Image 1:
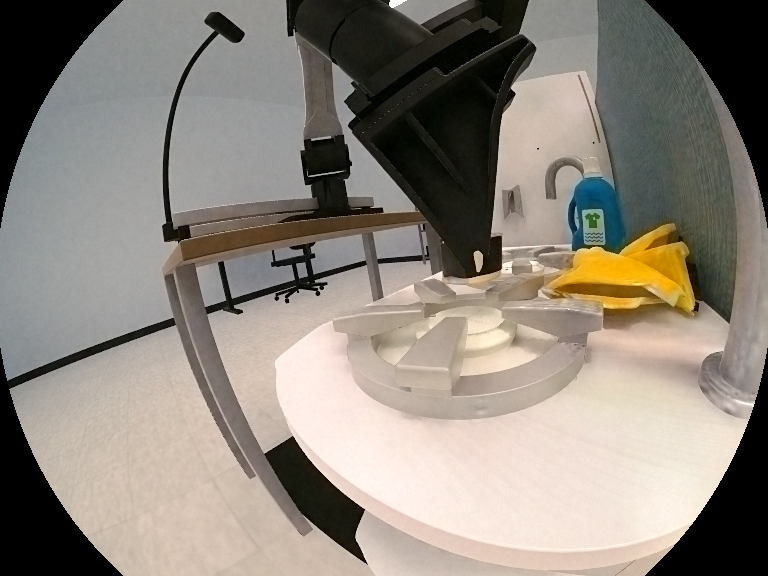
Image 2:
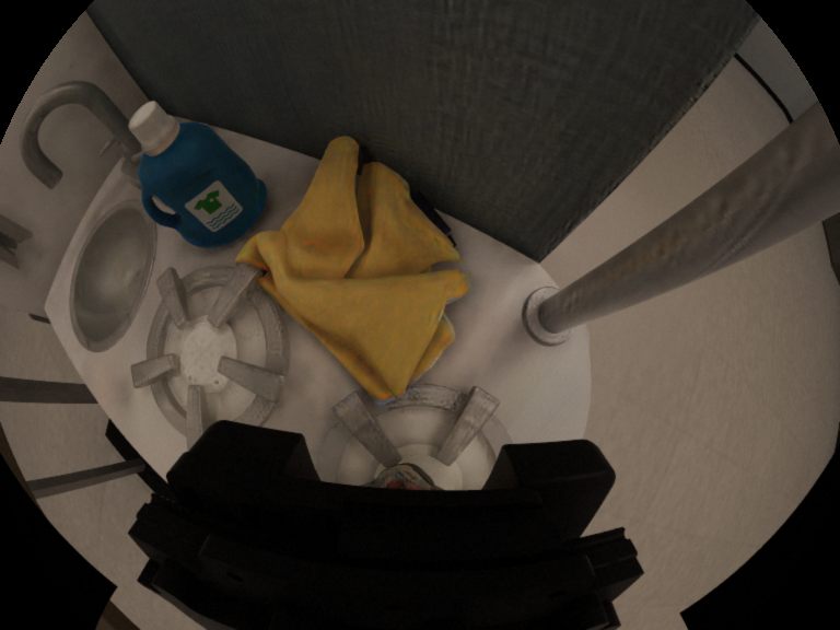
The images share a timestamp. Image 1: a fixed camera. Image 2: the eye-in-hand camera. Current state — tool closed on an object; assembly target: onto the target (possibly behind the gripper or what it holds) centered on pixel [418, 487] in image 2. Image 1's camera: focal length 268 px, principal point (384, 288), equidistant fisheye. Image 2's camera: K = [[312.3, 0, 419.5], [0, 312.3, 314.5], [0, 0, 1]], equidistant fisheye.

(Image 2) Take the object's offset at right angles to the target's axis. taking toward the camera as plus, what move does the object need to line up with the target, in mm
-6.4 mm
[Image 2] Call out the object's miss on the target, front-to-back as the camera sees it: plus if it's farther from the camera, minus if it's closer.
-6.4 mm
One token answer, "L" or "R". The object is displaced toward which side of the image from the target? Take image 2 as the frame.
L
